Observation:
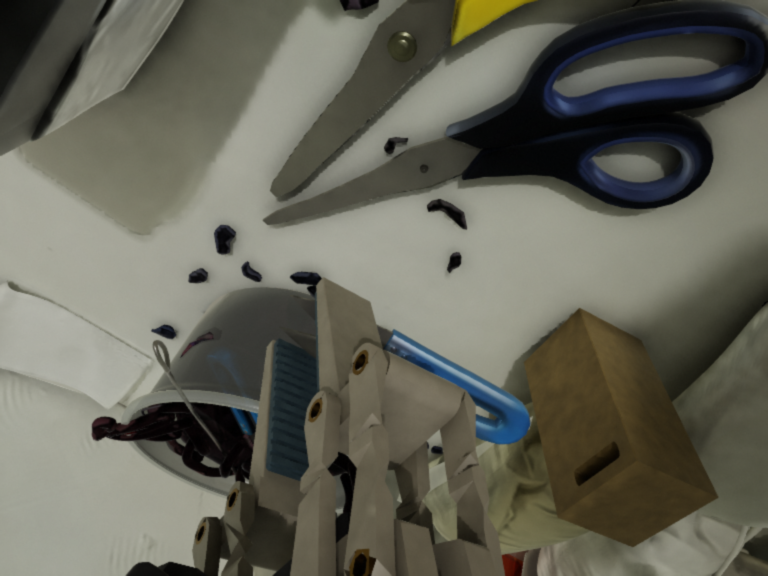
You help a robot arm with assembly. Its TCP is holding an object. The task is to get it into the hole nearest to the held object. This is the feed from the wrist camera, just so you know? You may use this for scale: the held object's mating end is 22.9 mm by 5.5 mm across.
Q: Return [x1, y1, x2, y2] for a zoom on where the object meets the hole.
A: [430, 330, 650, 550]
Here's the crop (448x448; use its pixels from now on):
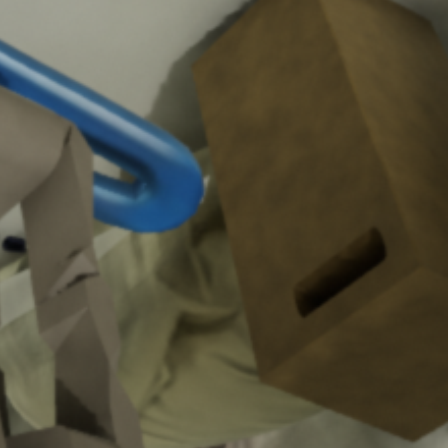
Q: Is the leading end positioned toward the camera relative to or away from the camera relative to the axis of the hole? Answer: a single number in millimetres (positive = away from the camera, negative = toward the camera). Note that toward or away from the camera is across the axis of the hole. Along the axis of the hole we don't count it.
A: 3.0
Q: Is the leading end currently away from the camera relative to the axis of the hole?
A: Yes
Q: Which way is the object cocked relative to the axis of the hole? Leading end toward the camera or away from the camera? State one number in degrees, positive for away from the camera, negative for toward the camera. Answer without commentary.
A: -2
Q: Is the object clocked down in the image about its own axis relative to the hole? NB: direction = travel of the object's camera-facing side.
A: No
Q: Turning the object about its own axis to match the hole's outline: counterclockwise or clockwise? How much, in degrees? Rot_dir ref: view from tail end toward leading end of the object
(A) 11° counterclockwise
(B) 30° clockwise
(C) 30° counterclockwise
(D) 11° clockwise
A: D
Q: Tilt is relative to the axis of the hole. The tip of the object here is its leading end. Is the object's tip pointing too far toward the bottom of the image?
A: Yes
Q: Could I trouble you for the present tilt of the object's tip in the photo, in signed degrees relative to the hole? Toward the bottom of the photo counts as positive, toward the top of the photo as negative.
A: +4°
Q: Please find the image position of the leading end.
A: (192, 208)
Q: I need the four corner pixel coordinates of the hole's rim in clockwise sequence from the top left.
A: (291, 287), (377, 223), (389, 256), (300, 320)
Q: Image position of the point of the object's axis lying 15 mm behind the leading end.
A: (131, 175)
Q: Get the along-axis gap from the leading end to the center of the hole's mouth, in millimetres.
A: 34.5
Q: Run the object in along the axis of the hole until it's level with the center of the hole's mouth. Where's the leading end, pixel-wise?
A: (329, 267)
